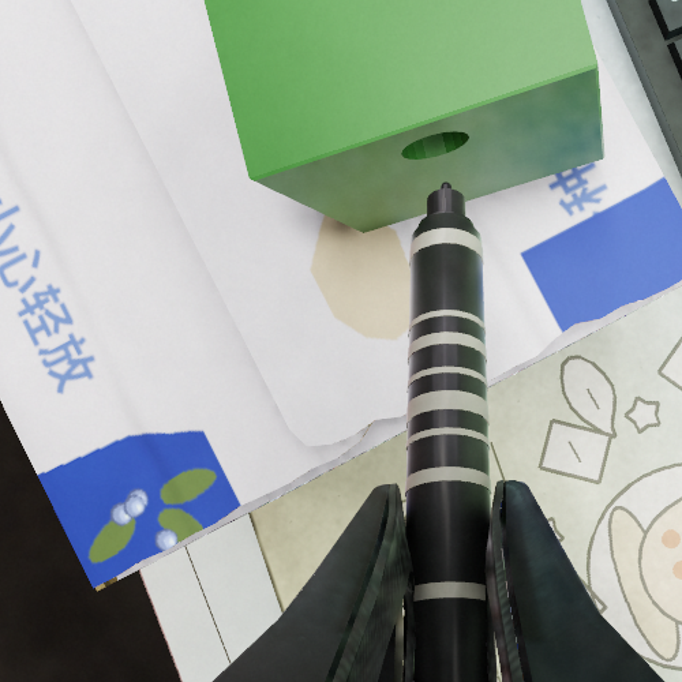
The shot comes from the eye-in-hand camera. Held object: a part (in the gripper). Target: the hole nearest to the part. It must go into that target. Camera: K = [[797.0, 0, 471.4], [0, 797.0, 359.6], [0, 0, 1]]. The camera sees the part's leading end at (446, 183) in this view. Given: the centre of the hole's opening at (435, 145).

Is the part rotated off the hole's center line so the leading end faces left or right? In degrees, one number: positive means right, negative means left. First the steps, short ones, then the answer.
Leading end at (446, 183)
50 mm back along its center line: (448, 437)
If it were straight, that would be at (516, 450)
The difference has a component of 57.8 px left
At about 6.04 px/mm, that's 57.8 / 6.04 = 9.6 mm
Its tail end leans asin(9.6 / 50) = 11° that way, so its leading end points right
Answer: 11
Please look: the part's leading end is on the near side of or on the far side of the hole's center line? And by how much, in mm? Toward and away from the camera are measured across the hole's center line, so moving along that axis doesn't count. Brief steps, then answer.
Leading end at (446, 183), hole at (435, 145)
Gap along the axis ≈ 9.3 mm
Pushed straight in, it lands at (433, 134)
Its miss has a component of 11.5 px to the near side
Scale that way ≈ 1.71 px/mm
Offset = 11.5 / 1.71 = 6.7 mm
Answer: Near side, 6.7 mm
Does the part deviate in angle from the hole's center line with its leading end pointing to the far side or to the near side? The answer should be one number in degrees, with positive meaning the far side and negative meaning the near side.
27
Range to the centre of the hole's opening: 15.8 cm
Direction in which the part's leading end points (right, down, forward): [-0.02, -0.88, 0.48]
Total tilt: 29°
